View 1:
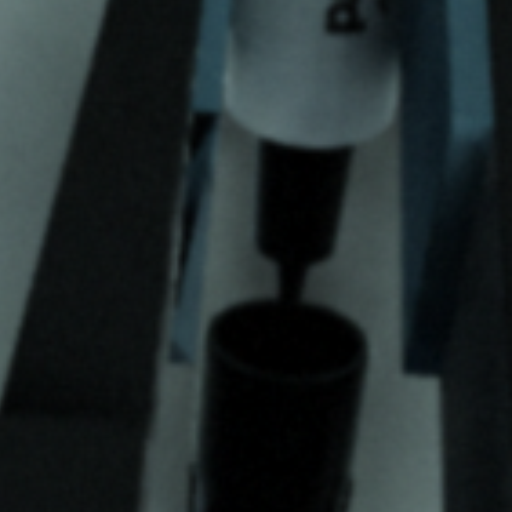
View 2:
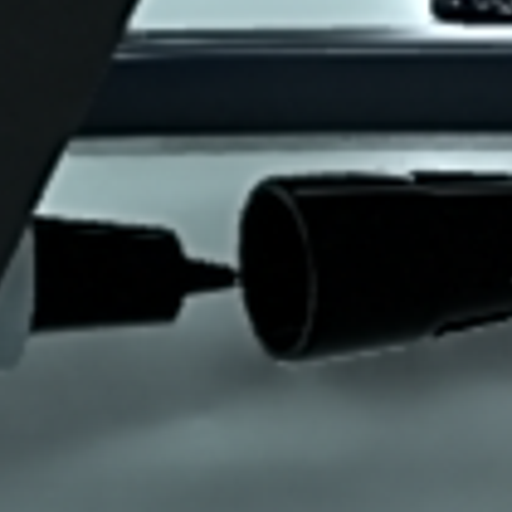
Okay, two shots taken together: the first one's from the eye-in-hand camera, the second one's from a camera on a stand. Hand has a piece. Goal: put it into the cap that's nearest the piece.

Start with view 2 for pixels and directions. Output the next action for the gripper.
Tilt the piece's rear end 6° toward the bottom of the picture and 3° further from the camera, pivoting on its leading end. Then push it straight in.
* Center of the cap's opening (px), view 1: [287, 338]
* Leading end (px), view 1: [289, 298]
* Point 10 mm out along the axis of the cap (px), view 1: [300, 235]
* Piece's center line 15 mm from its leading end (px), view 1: [304, 152]
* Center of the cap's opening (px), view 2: [274, 271]
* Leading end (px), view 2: [233, 277]
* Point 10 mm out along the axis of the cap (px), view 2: [163, 283]
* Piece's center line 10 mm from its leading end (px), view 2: [121, 275]
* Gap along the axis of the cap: 3.9 mm
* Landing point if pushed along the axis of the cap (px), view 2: [275, 272]
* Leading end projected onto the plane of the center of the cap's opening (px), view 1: [284, 338]
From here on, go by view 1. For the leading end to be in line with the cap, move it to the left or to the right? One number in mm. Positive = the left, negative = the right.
-0.3
